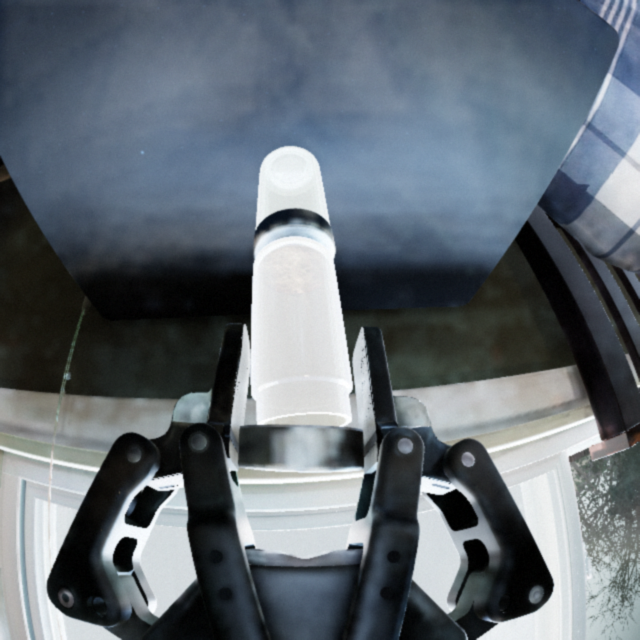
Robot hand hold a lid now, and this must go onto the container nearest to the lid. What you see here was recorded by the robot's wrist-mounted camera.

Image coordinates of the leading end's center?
(300, 431)

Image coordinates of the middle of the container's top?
(304, 425)

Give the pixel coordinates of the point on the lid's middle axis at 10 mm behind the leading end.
(300, 459)

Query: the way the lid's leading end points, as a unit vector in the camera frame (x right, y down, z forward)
[0.01, -0.90, 0.43]

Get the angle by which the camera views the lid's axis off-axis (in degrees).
85

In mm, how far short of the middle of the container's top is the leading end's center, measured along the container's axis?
6.1 mm

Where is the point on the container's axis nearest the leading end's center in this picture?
(305, 439)

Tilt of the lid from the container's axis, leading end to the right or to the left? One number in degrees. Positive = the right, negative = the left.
+5

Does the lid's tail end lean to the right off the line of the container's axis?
No

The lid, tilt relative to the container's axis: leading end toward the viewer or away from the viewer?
Toward

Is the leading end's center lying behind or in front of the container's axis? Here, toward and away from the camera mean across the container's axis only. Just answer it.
In front

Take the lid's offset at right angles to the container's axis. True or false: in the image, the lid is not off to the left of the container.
False

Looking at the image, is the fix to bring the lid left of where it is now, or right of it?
The fix is to bring it right.
